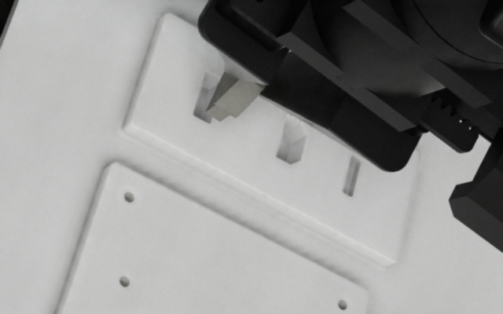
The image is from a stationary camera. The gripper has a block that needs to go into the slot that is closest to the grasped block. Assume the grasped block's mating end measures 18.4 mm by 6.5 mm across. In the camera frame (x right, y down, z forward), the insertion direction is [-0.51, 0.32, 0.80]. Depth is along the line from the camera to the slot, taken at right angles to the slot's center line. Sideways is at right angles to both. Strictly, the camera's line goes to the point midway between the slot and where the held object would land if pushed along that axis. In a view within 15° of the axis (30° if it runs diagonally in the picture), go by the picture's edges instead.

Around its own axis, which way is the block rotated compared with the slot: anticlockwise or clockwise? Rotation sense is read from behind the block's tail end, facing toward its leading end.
Clockwise
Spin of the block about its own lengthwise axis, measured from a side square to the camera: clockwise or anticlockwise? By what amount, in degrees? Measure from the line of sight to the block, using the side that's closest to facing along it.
26 degrees anticlockwise
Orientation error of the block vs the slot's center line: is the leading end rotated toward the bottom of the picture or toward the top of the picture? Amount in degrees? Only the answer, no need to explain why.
0 degrees
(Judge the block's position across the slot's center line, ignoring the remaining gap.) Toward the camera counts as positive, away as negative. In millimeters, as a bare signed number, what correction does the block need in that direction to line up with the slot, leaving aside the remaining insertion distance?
-2.1
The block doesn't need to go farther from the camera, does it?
Yes, it does.
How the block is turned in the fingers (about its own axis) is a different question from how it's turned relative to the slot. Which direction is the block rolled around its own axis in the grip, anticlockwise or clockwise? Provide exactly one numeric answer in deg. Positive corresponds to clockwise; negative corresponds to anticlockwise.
-1
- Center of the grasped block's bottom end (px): x=221, y=97
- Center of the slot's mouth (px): x=208, y=96
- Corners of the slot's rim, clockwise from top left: x=206, y=69, x=223, y=79, x=210, y=124, x=192, y=114
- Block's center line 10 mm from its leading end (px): x=235, y=87
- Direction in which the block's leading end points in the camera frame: [-0.51, 0.31, 0.81]
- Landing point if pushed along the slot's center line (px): x=209, y=105
